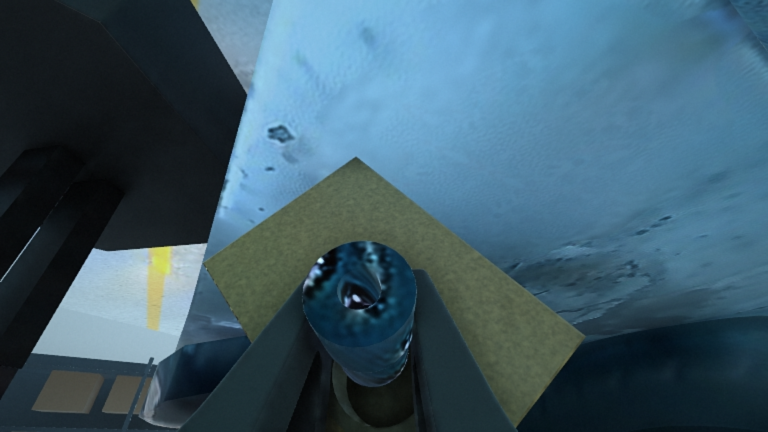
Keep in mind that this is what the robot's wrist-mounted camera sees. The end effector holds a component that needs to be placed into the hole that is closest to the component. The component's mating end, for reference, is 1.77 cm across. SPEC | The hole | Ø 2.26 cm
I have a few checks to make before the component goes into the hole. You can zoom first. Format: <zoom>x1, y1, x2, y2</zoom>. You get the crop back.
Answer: <zoom>290, 222, 500, 432</zoom>
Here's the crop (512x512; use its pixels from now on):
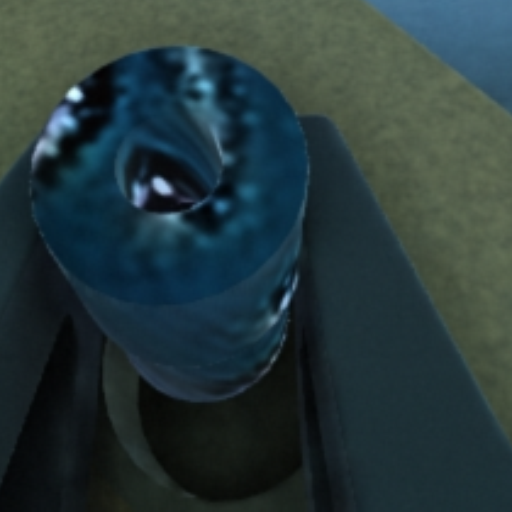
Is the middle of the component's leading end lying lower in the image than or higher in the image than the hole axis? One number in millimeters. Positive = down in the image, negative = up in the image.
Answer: -4
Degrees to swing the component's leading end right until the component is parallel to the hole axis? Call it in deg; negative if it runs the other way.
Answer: 3
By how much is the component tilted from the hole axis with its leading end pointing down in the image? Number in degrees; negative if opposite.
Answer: 4
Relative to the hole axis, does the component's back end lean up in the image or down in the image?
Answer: Up
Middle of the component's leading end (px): (204, 309)
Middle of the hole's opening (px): (220, 359)
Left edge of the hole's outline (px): (102, 361)
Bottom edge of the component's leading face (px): (201, 403)
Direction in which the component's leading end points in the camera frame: [0.05, 0.62, 0.79]
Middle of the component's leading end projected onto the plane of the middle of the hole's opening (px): (205, 312)
